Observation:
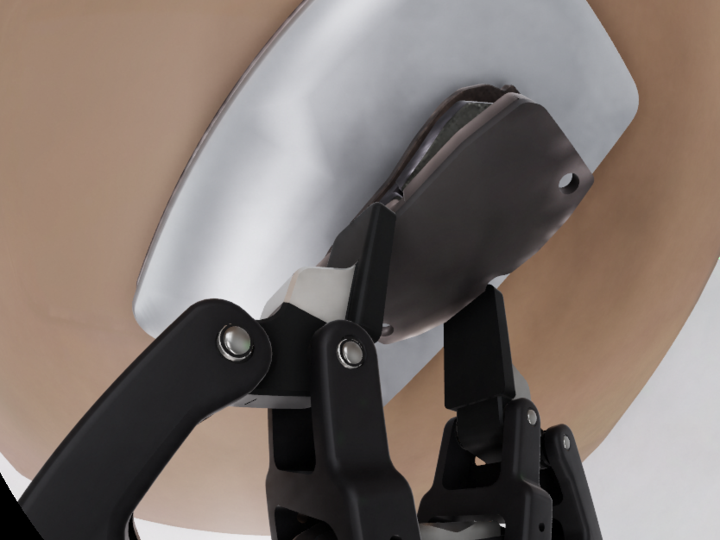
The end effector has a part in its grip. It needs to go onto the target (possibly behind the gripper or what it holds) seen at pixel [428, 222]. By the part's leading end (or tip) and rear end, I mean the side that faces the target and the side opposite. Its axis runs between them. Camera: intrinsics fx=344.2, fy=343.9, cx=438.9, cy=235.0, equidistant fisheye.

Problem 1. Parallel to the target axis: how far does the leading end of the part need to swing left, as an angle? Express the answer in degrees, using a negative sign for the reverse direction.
11
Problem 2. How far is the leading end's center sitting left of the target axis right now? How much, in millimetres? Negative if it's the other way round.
4.1
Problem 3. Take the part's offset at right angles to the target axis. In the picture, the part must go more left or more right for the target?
More right
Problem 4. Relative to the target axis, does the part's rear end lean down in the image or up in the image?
down
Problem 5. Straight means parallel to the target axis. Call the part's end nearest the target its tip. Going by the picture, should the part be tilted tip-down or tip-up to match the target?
tip-down
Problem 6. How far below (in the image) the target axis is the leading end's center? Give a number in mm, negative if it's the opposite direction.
-9.0
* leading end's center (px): (427, 211)
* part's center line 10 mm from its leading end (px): (431, 229)
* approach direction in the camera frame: [-0.34, -0.41, 0.84]
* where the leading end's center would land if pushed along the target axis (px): (416, 199)
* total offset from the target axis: 9.8 mm
